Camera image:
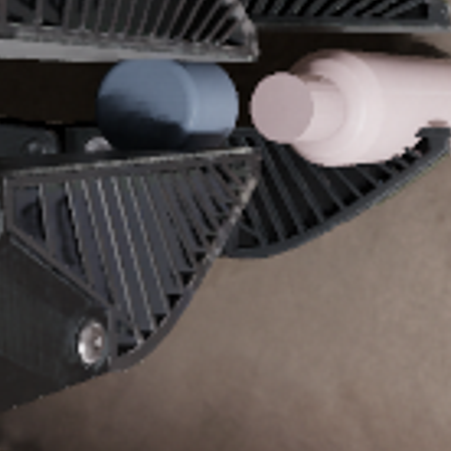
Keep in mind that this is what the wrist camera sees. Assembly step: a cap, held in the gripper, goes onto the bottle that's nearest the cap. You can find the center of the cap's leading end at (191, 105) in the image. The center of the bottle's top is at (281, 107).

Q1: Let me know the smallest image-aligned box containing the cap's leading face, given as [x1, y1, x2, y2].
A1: [143, 55, 240, 155]
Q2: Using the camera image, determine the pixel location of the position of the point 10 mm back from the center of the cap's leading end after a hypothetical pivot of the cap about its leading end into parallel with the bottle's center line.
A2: (150, 105)
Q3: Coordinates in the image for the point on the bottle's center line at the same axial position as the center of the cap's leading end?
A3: (206, 107)
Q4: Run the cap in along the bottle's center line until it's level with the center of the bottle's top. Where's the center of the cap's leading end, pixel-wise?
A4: (268, 105)
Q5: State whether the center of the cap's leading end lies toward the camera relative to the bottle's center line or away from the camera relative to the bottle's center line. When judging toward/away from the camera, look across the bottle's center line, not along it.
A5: Away
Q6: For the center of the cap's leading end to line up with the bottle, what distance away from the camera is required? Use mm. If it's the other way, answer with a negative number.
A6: -2.5
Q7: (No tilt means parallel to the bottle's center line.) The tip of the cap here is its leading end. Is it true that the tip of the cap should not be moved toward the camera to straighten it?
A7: No
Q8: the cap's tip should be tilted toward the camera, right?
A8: yes
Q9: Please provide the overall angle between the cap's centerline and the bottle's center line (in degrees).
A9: 8.7
